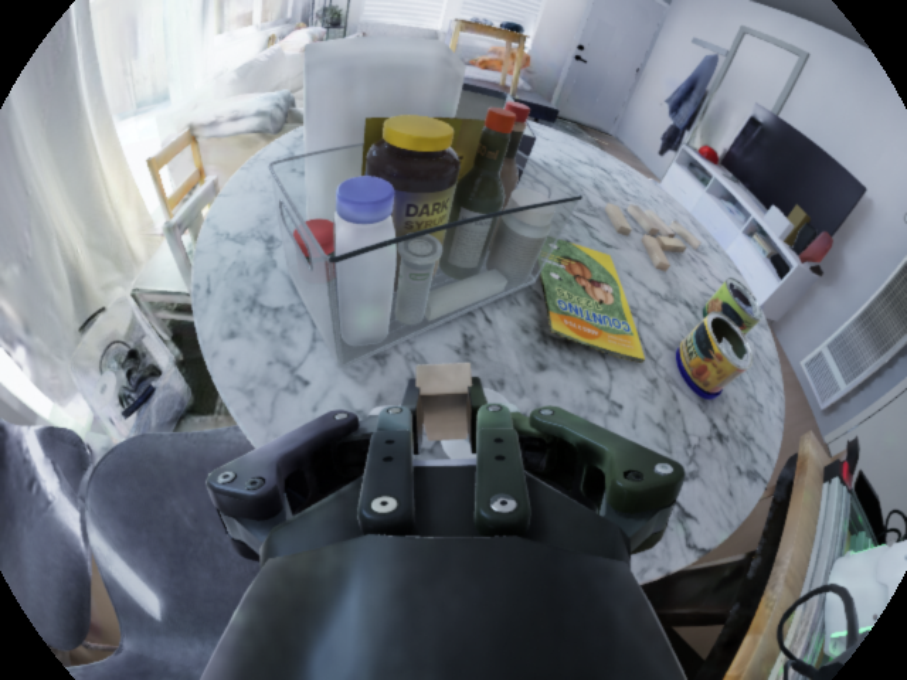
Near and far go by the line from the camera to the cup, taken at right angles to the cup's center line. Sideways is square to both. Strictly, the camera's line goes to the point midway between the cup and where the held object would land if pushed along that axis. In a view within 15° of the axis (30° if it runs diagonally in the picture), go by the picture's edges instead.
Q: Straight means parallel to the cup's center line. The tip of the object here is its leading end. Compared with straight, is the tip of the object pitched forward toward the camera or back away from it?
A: The tip is pitched back away from the camera.
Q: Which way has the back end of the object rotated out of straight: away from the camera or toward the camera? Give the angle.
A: Toward the camera, 9.9°
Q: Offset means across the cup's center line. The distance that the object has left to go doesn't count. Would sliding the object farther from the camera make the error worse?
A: No
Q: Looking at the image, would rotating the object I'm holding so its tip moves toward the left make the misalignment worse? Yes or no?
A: No
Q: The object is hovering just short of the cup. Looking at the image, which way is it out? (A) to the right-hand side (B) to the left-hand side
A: B
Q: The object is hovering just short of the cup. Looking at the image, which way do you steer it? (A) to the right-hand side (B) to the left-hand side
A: A
